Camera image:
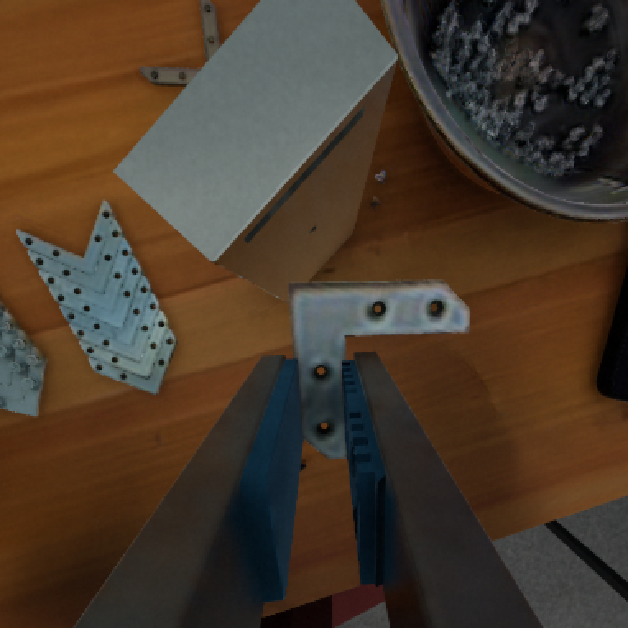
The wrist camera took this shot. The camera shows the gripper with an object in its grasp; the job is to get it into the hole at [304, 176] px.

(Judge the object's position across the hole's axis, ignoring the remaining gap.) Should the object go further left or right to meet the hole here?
right
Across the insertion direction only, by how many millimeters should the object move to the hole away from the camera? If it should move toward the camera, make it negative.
+5.1 mm
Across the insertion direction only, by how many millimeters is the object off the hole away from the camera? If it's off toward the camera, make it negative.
-5.1 mm
